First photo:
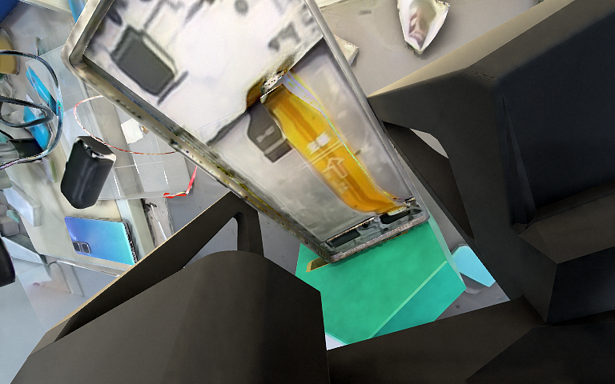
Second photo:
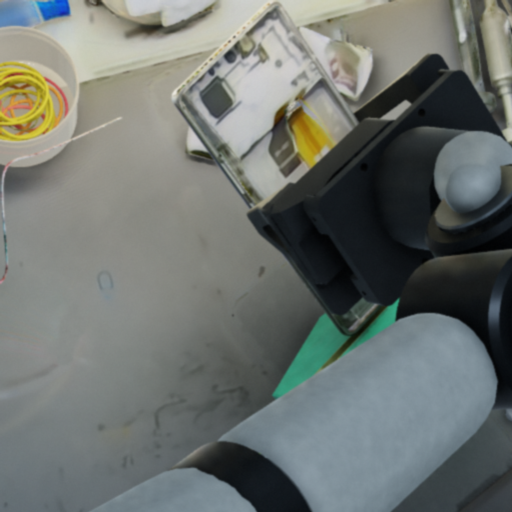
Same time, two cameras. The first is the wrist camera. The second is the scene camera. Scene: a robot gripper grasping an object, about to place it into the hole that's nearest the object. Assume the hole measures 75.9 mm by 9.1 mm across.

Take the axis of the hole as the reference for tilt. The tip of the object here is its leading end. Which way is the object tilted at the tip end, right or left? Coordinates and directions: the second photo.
Left
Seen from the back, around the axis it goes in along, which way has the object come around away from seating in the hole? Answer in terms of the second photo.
Counterclockwise
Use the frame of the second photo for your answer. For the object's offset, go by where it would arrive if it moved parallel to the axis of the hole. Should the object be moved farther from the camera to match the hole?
No
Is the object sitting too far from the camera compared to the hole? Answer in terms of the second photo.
Yes
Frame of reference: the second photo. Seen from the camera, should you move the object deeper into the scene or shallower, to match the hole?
Shallower
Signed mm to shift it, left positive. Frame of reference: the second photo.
21.5 mm
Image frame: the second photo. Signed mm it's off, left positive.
-21.5 mm
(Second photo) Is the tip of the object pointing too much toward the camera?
No
